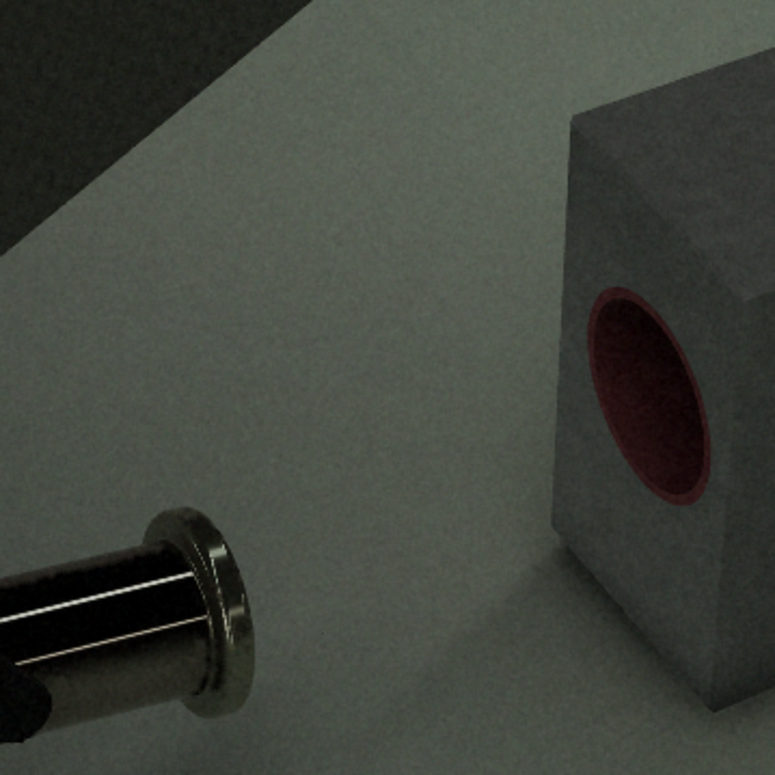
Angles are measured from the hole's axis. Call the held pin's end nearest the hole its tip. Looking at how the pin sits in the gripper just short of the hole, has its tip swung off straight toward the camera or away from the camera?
Its tip has swung 3° away from the camera.

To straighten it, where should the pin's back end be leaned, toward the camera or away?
It should be leaned away from the camera.

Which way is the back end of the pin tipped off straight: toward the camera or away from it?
The back end is tipped toward the camera.

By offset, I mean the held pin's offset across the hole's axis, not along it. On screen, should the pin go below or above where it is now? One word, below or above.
above

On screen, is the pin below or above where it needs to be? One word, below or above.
below

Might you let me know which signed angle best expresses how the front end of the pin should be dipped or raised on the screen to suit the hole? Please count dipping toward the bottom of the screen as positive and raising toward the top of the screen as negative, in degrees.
-7°

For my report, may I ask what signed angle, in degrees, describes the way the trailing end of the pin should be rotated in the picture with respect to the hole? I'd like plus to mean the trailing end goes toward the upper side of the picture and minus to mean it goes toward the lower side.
-7°

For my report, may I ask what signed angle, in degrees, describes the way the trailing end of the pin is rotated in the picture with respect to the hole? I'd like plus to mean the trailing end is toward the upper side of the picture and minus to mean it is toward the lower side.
+7°
